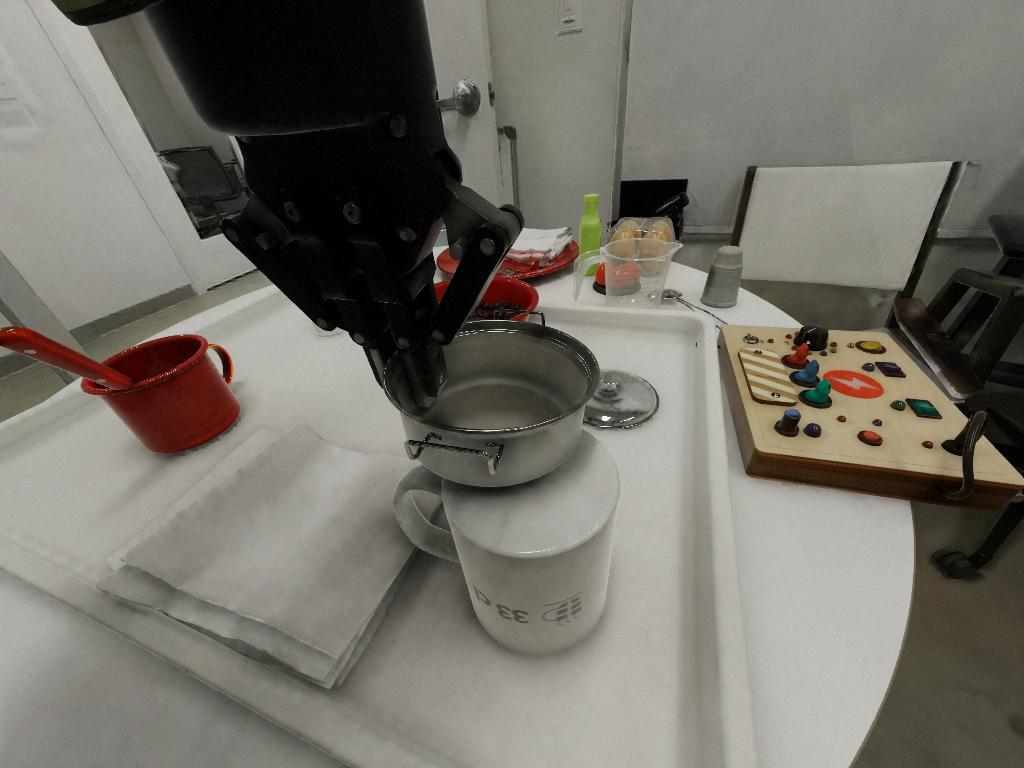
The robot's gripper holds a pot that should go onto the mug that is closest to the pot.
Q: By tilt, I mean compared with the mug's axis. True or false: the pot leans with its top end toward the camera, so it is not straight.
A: False
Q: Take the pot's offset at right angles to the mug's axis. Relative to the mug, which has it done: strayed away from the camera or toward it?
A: away
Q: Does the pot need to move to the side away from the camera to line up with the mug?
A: No
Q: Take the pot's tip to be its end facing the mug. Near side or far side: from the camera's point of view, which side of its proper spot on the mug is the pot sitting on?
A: Far side
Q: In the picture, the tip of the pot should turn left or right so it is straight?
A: right
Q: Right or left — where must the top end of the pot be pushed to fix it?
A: It must be pushed to the left.
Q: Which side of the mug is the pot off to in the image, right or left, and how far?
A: Left, 14.2 mm
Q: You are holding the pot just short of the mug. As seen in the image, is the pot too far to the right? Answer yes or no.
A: No
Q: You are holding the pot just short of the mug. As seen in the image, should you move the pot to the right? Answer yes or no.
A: Yes
